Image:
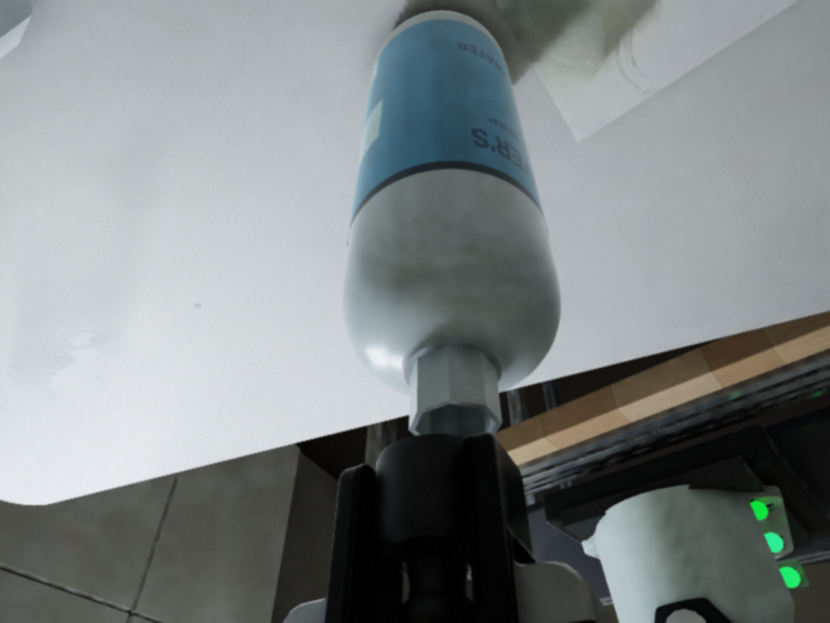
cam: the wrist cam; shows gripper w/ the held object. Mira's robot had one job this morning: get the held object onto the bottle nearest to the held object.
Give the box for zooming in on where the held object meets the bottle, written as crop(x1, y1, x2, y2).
crop(260, 273, 610, 623)
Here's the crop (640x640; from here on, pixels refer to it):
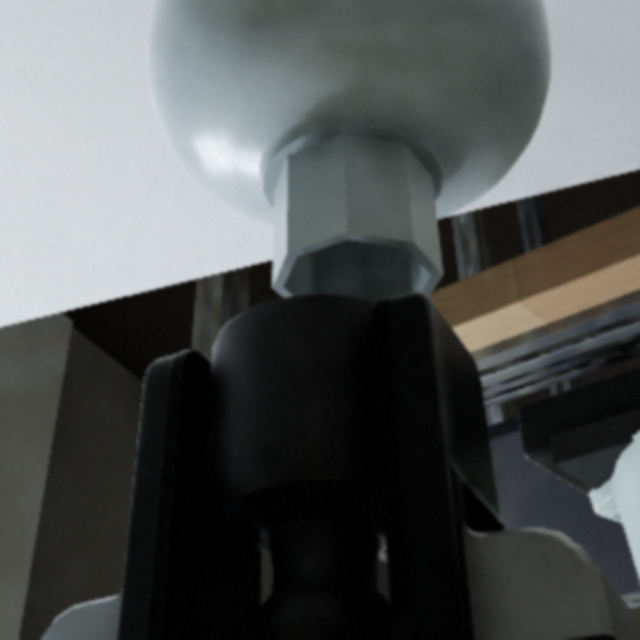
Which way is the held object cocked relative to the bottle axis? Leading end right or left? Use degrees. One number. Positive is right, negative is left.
-1
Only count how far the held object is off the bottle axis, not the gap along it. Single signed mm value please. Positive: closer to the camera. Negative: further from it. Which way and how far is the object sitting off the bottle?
-4.0
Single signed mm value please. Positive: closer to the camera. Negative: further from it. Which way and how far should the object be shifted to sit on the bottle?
4.0
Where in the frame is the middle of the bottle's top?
[356, 281]
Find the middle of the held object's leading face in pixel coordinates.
[318, 345]
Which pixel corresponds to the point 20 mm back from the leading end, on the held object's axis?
[323, 501]
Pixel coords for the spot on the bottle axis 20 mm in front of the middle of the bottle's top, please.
[363, 427]
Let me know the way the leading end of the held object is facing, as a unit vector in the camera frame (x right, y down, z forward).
[0.00, -0.73, 0.69]
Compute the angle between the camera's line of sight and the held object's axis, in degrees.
62
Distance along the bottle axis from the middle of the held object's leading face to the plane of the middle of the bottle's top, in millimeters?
7.1 mm
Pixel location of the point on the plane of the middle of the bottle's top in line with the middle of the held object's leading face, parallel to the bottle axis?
[317, 298]
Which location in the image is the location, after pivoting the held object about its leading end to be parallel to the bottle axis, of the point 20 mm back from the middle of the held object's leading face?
[320, 501]
